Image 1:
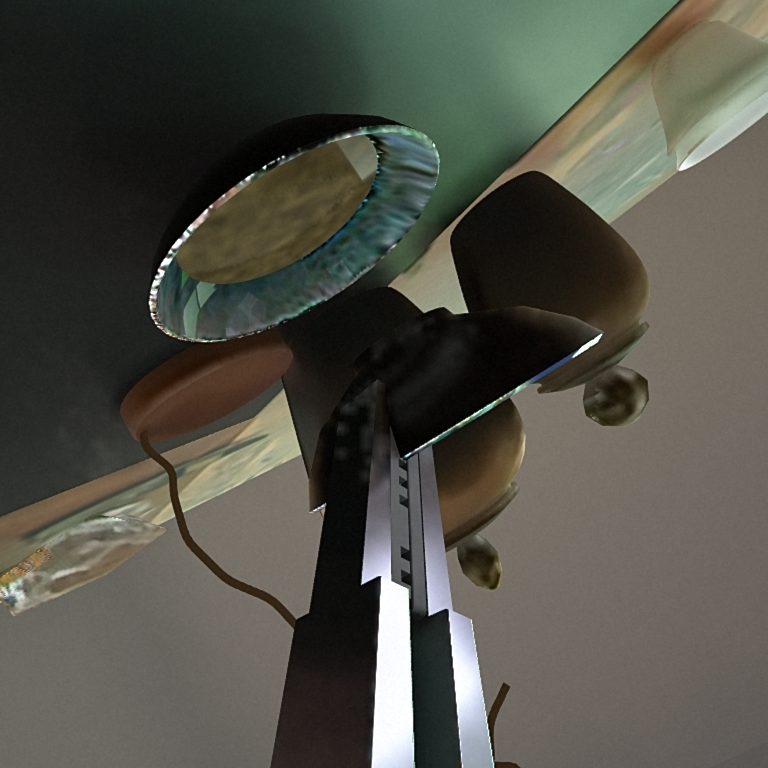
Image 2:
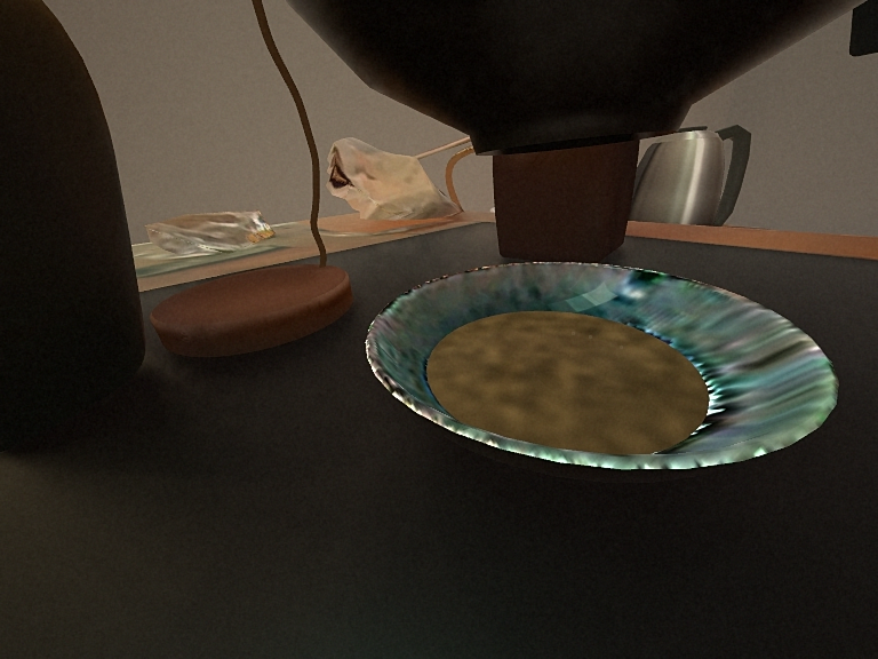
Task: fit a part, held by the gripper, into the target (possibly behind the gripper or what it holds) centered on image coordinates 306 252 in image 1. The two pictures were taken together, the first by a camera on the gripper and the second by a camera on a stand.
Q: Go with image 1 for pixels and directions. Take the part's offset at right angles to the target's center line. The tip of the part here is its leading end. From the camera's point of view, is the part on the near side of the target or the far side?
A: The far side.
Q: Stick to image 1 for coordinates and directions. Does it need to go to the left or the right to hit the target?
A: left
